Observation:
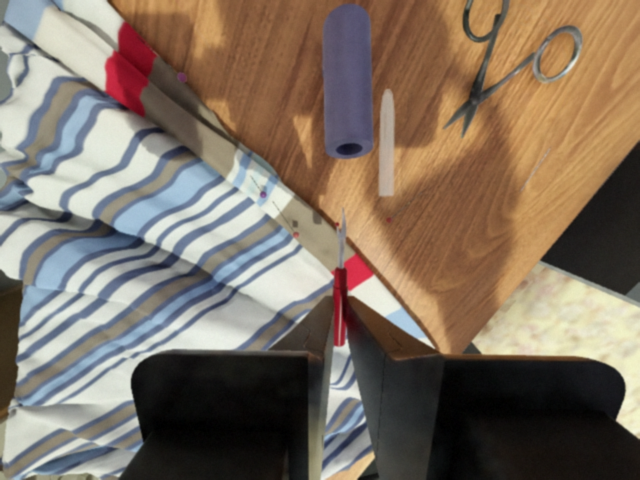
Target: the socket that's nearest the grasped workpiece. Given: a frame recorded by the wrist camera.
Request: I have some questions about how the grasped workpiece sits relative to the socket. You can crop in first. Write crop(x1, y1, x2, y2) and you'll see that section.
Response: crop(230, 110, 420, 300)
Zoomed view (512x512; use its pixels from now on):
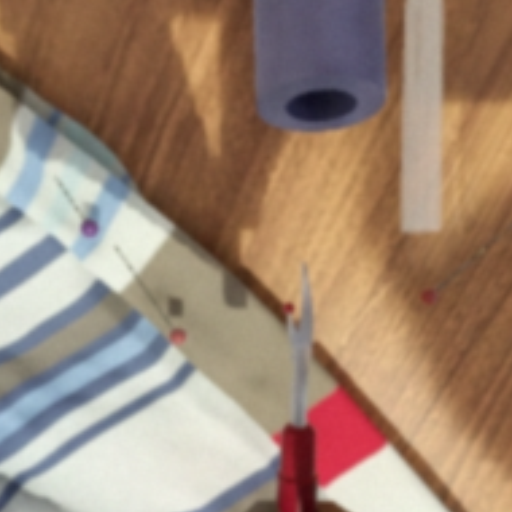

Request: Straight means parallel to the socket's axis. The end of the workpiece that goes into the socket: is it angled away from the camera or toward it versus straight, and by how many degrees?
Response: Toward the camera, 14°

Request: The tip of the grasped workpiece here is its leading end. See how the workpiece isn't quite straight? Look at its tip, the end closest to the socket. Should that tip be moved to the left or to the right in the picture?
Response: Left

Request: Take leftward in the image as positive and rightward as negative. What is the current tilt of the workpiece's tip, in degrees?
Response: -3°

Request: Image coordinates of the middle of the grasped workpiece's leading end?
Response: (304, 261)

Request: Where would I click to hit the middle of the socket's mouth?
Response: (320, 106)

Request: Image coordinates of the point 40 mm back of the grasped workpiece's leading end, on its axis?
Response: (297, 490)

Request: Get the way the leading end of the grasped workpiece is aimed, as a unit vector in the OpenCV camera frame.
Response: [0.01, -0.97, -0.23]

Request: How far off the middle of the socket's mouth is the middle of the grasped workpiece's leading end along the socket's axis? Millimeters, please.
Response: 25.5 mm
